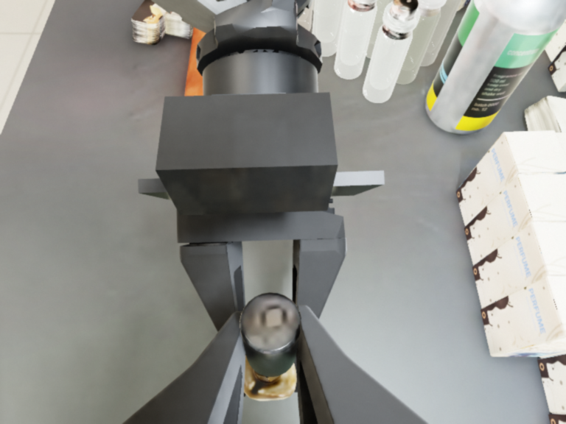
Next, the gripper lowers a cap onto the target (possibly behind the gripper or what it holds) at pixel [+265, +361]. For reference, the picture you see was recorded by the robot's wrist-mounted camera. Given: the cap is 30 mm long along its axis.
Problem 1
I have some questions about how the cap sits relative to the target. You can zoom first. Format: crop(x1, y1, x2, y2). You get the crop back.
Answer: crop(220, 300, 320, 400)
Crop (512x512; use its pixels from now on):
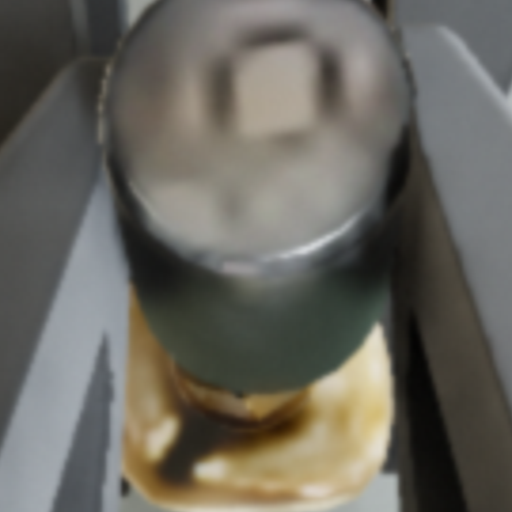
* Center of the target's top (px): (233, 313)
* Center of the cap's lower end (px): (262, 260)
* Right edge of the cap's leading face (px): (392, 261)
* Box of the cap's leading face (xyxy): [132, 131, 392, 399]
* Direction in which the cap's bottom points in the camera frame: [-0.02, 0.55, 0.83]
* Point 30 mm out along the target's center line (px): (217, 259)
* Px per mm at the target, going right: 13.2
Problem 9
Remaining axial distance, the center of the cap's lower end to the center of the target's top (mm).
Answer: Unclear from nearly end-on: about 26 to 43 mm. A side view would settle it.
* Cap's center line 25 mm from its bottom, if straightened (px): (252, 192)
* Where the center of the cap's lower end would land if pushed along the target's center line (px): (271, 320)
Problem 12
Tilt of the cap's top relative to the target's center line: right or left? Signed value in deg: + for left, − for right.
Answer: -1
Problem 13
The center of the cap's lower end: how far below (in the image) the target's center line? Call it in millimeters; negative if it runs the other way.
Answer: 0.5
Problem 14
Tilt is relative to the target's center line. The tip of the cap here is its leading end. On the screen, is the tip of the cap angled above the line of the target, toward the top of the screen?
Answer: No
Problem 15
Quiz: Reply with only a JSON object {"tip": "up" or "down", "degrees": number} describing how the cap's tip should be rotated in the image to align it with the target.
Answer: {"tip": "up", "degrees": 7}
